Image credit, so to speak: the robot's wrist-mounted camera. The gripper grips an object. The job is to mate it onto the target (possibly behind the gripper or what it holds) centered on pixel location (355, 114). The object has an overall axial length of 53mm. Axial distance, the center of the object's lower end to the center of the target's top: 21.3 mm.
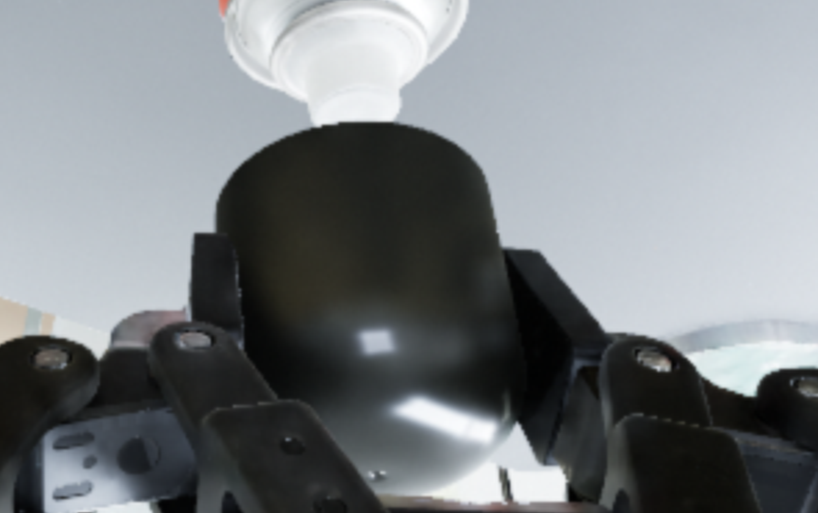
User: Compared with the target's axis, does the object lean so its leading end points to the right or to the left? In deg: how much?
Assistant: Right, 0.5°
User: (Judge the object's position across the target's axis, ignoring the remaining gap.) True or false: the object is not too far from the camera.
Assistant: False
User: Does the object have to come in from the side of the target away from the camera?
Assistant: Yes
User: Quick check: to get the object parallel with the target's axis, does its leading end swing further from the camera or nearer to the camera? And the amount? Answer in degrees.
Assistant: Nearer, 12.2°
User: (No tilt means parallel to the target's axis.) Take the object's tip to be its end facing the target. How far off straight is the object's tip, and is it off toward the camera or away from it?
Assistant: 12.2°, away from the camera
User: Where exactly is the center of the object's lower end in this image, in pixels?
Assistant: [349, 217]
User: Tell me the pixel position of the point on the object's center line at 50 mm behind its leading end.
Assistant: [374, 458]
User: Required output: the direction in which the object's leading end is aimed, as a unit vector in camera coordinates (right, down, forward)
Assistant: [0.03, -0.79, 0.61]
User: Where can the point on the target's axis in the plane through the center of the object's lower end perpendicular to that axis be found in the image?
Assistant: [367, 208]
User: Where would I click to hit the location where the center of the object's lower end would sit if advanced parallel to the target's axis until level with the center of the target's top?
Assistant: [338, 125]
